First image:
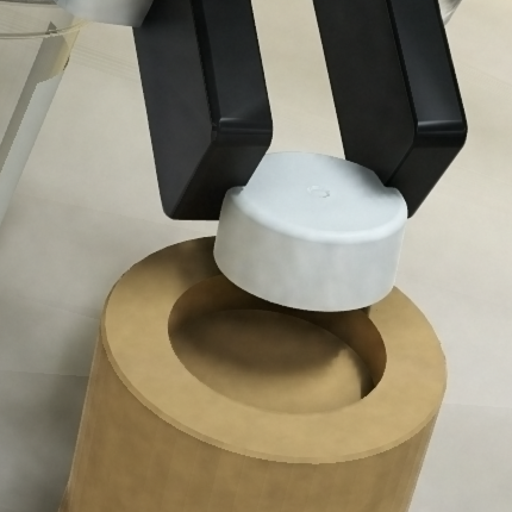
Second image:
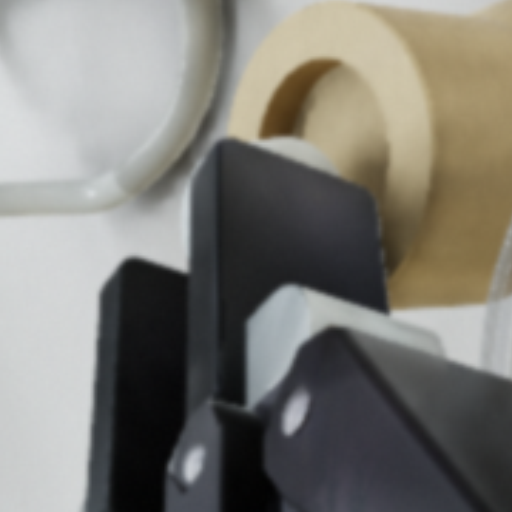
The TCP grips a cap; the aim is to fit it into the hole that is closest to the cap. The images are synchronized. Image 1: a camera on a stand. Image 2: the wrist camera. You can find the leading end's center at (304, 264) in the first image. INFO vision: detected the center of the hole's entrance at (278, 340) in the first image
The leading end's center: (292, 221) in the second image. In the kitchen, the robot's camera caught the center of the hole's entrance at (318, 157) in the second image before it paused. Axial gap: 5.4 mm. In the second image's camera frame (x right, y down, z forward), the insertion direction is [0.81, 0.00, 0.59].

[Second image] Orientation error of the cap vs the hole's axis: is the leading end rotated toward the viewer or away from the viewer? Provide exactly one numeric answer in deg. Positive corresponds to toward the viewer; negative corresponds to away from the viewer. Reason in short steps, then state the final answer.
If it were straight, the cap would be seen about 50° from end-on
It's seen about 46° from end-on
Its tail end leans 50 - 46 = 4° toward the viewer, so its leading end points away from the viewer
Final answer: -4

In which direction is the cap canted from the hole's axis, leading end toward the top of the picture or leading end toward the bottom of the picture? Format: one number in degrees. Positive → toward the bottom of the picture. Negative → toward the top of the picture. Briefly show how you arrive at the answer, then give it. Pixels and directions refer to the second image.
Leading end at (292, 221)
10 mm back along its center line: (235, 232)
If it were straight, that would be at (230, 222)
The difference has a component of 9.8 px toward the bottom of the picture
At about 8.07 px/mm, that's 9.8 / 8.07 = 1.2 mm
Its tail end leans asin(1.2 / 10) = 7° that way, so its leading end points toward the top of the picture
Final answer: -7

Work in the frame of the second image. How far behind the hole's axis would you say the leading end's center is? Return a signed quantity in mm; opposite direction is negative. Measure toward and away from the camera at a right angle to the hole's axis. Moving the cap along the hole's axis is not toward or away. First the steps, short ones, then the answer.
The second image: leading end at (292, 221), hole at (318, 157)
The first image: leading end at (304, 264), hole at (278, 340)
Let g be the gap along the axis, d the offset away from the second image's camera, and s the offset downward in the second image
s ≈ 8.4 mm
In the second image it looks 3.2 mm out along the axis: 0.75 g + 0.66 d - 0.02 s = 3.2
In the first image it looks 0.8 mm across the axis (right is positive): 0.97 d + 0.23 s = 0.8
Solving: g = 5.5 mm, d = -1.2 mm
Final answer: -1.2
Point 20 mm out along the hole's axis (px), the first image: (312, 205)
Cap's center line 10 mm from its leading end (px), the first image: (318, 191)
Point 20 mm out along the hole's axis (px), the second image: (196, 153)
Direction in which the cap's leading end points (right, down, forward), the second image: [0.75, -0.12, 0.65]
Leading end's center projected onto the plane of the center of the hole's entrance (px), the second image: (323, 221)
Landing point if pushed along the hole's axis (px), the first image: (295, 299)

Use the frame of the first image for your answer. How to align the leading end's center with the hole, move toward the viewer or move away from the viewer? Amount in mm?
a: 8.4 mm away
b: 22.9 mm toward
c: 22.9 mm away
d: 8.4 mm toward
d
